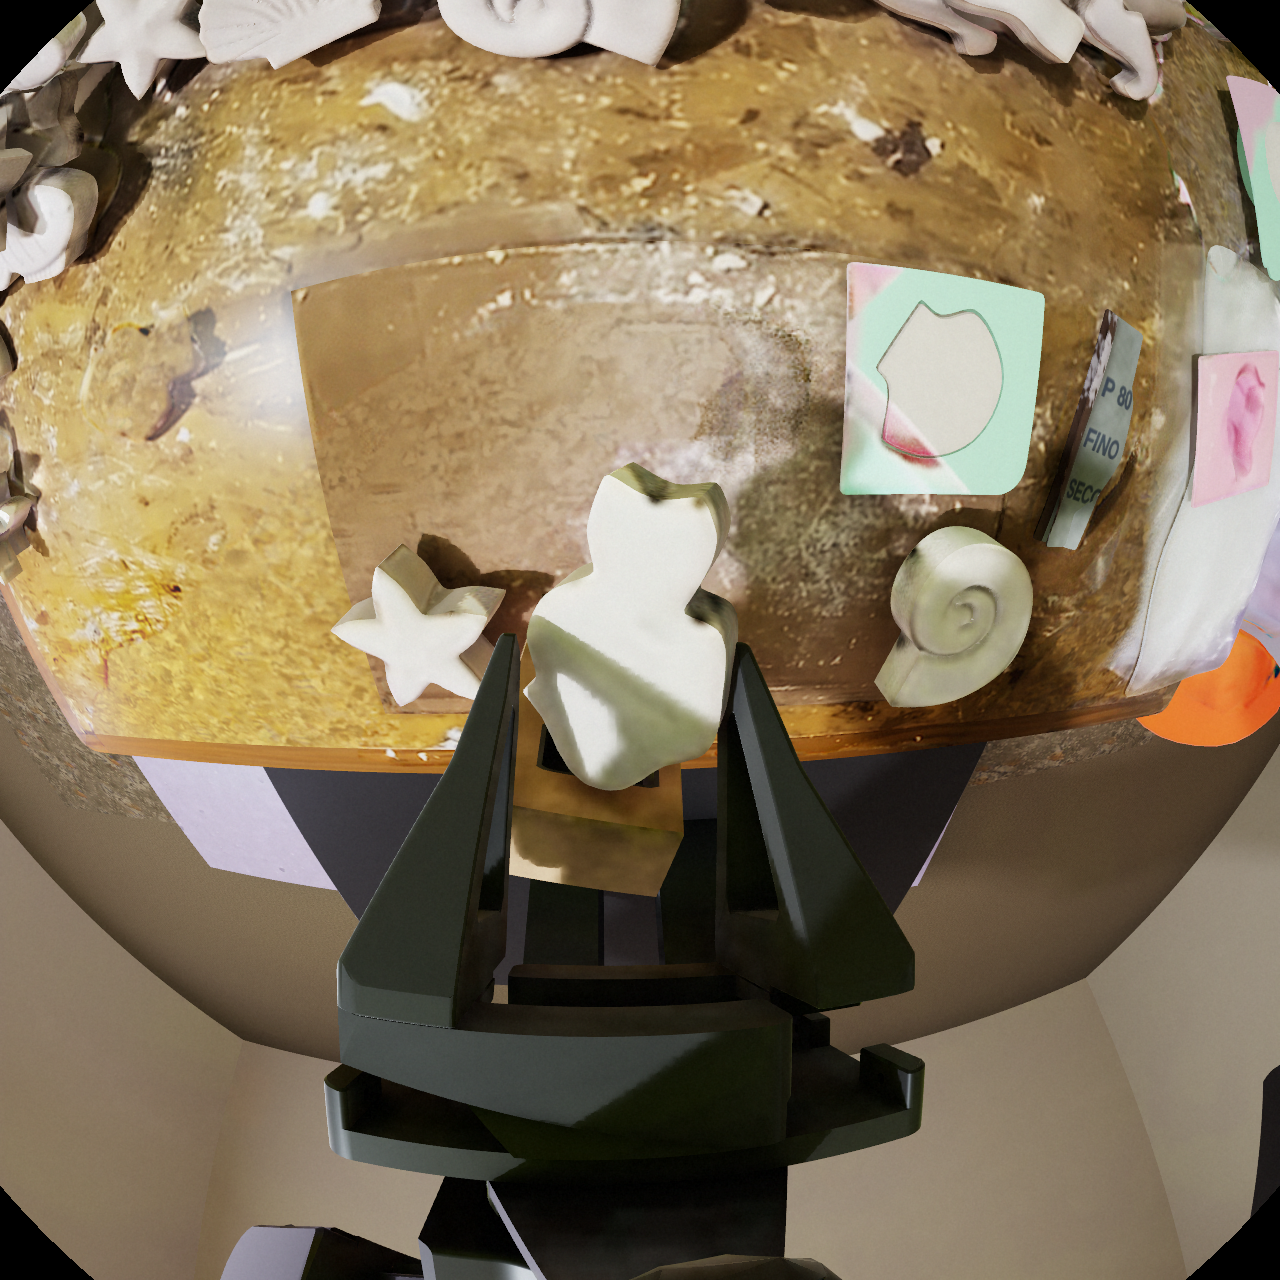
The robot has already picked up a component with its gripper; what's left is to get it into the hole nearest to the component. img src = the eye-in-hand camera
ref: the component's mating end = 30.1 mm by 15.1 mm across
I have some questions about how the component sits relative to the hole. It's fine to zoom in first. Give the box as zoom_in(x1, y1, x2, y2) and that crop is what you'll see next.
zoom_in(360, 390, 880, 910)
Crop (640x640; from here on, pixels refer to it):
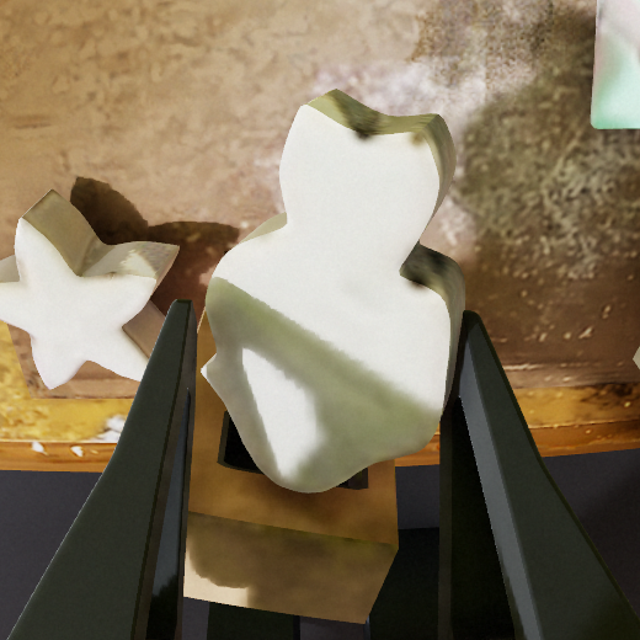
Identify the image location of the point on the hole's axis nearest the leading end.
[296, 437]
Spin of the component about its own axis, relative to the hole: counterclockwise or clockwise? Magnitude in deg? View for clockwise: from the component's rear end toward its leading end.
clockwise, 21 deg
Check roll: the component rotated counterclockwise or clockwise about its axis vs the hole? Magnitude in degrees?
clockwise, 21 deg
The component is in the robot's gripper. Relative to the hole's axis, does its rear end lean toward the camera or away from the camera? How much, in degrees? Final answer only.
toward, 1 deg
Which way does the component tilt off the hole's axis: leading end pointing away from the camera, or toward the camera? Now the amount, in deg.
away, 1 deg
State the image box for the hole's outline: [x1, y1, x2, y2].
[219, 412, 362, 488]
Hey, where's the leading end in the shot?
[293, 467]
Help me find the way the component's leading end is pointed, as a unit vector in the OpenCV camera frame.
[-0.22, 0.81, 0.55]
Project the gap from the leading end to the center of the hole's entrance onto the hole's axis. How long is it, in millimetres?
4.0 mm
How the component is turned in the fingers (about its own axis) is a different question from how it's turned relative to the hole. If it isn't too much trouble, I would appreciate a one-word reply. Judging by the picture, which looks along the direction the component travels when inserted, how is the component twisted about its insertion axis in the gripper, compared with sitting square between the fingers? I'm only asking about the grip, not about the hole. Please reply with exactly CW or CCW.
CW
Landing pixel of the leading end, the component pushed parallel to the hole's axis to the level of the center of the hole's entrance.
[290, 479]
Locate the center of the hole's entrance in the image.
[294, 449]
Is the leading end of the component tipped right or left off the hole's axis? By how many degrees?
left, 1 deg
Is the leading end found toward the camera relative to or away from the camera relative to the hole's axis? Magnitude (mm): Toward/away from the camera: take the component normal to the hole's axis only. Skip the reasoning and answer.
toward, 9.6 mm
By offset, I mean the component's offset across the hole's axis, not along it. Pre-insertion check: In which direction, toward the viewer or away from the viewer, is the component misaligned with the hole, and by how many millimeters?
Toward the viewer, 9.6 mm
